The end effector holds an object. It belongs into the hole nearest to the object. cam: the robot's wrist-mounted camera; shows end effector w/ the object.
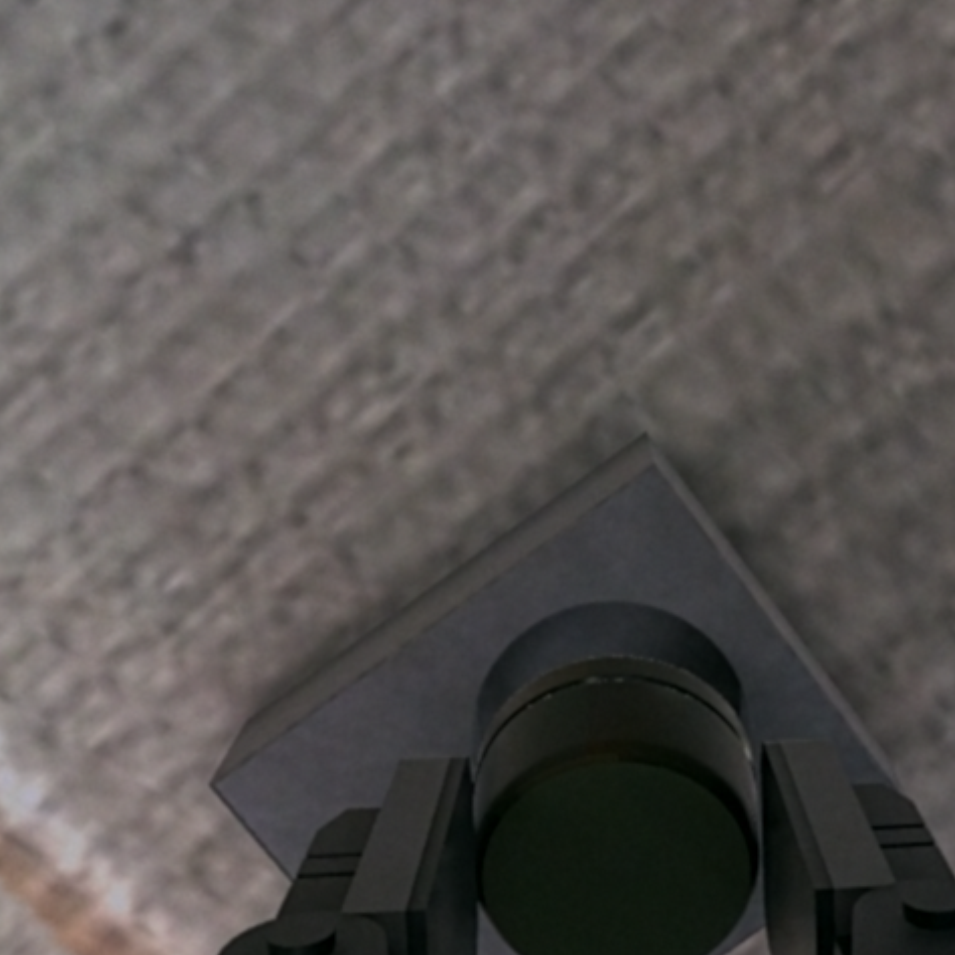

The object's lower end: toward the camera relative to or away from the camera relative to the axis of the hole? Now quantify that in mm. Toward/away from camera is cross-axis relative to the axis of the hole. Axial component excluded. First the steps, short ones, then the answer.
Leading end at (615, 775), hole at (611, 735)
Gap along the axis ≈ 20.1 mm
Pushed straight in, it lands at (611, 711)
Its miss has a component of 24.0 px toward the camera
Scale that way ≈ 7.43 px/mm
Offset = 24.0 / 7.43 = 3.2 mm
=> 3.2 mm toward

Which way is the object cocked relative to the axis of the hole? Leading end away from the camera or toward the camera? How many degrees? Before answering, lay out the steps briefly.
If it were straight, the object would be seen about 23° from end-on
It's seen about 34° from end-on
Its tail end leans 34 - 23 = 11° away from the camera, so its leading end points toward the camera
=> 11° toward

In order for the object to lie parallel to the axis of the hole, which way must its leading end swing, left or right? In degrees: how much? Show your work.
Leading end at (615, 775)
10 mm back along its center line: (616, 827)
If it were straight, that would be at (617, 812)
The difference has a component of 2.2 px left
At about 9.24 px/mm, that's 2.2 / 9.24 = 0.2 mm
Its tail end leans asin(0.2 / 10) = 1° that way, so its leading end points right
=> 1° left

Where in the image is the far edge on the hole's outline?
(619, 866)

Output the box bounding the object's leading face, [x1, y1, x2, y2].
[476, 654, 752, 888]

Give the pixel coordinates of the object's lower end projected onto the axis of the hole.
(615, 801)
